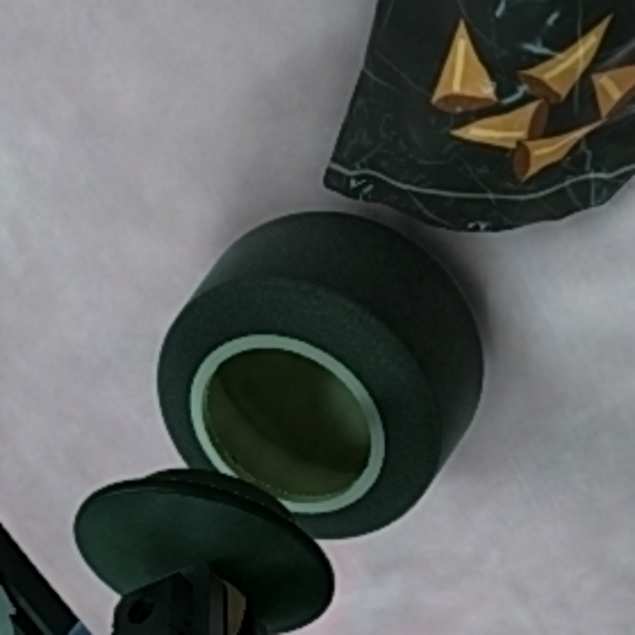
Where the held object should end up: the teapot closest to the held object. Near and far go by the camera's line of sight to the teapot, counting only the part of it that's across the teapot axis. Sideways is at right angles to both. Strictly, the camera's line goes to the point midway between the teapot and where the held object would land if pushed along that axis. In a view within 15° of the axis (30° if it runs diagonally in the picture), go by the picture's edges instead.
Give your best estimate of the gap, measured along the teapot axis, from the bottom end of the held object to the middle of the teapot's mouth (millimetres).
42.2
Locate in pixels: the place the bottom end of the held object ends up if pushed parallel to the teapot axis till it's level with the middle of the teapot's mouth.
(282, 430)
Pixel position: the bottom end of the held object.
(214, 526)
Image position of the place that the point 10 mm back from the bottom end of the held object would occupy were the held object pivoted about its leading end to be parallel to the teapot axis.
(194, 553)
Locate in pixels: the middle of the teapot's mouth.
(282, 430)
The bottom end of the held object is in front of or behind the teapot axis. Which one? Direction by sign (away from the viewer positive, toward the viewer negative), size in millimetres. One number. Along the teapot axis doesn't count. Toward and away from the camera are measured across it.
0.1
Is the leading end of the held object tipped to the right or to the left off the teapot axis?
Left
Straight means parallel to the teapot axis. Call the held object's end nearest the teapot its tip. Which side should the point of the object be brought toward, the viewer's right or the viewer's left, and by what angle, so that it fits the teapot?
The viewer's right, 15.4°
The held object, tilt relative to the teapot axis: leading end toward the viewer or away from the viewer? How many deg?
5.8 degrees toward
